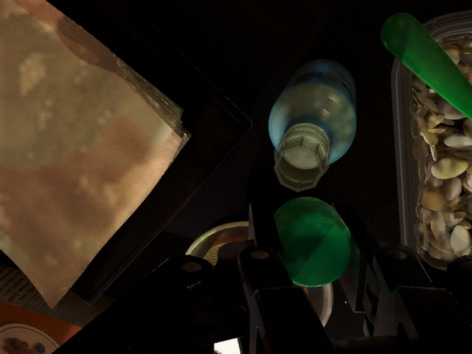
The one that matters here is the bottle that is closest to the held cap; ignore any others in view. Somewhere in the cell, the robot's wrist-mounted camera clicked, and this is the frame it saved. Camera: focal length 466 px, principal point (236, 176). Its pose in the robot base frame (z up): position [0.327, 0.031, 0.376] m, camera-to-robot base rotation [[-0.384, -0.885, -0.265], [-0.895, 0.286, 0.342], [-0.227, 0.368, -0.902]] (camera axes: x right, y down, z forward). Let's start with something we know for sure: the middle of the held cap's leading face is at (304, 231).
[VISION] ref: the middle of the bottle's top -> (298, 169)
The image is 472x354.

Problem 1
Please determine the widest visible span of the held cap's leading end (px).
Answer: 72
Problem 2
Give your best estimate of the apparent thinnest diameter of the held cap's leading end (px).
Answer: 67
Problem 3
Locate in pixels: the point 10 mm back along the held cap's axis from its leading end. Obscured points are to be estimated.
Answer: (309, 241)
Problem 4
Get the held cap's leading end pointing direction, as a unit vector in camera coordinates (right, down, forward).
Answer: [-0.04, -0.24, 0.97]
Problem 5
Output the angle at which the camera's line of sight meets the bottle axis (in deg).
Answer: 22
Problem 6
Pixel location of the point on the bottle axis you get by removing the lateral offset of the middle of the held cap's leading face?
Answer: (286, 208)
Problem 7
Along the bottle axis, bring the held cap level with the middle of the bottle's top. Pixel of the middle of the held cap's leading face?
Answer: (312, 188)
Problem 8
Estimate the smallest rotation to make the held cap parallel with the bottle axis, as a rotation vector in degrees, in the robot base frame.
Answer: [-17, -2, 0]
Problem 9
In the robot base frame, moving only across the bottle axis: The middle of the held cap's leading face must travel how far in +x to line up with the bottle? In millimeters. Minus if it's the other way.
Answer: +9.9
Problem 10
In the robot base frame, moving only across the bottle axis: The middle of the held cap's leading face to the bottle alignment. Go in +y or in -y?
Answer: +y
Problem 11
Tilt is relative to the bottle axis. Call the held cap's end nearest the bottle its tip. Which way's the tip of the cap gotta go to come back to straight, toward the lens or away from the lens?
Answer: Toward
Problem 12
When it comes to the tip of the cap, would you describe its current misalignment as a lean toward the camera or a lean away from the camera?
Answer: Away
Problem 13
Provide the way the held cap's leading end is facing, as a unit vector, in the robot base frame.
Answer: [-0.03, 0.30, -0.95]
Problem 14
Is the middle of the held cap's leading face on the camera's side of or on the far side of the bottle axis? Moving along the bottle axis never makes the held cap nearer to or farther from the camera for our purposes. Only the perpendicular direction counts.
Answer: Far side
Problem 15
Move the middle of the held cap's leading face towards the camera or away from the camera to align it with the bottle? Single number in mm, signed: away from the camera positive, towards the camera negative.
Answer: -6.8
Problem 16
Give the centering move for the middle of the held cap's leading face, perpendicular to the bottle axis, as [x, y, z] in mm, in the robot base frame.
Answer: [9.9, 2.8, 0.0]
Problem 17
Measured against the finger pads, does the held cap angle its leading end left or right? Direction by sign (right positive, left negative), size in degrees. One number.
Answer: 0
